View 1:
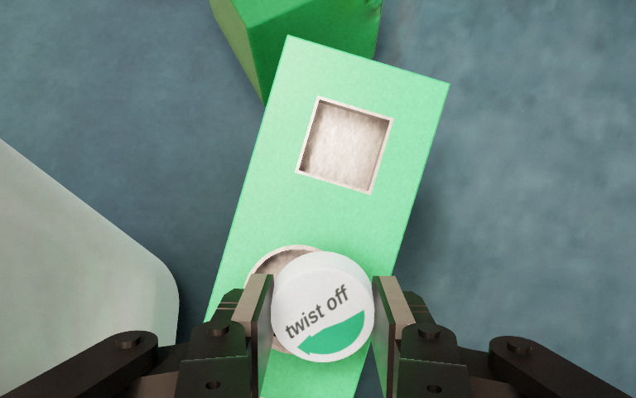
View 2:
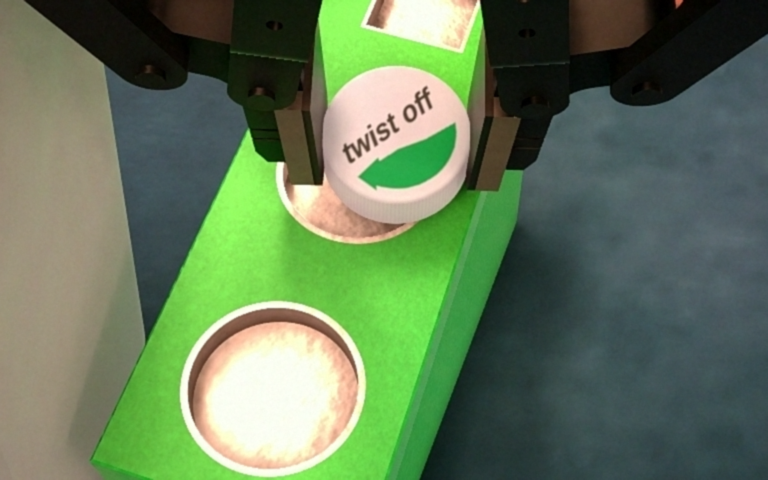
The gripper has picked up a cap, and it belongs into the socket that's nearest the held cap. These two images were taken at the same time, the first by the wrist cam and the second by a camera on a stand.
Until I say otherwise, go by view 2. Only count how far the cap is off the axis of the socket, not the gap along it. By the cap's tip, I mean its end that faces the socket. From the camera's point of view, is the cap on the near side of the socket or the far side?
The far side.
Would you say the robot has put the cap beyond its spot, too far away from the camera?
Yes
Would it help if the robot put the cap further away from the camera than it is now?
No
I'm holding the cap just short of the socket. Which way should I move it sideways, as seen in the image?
Left.
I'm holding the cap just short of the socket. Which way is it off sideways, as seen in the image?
Right.
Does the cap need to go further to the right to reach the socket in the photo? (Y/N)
N
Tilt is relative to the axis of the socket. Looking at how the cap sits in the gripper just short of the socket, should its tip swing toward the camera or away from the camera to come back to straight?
Its tip should swing 12° toward the camera.
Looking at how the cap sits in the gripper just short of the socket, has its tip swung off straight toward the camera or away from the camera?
Its tip has swung 12° away from the camera.
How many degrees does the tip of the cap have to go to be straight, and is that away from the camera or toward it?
12°, toward the camera
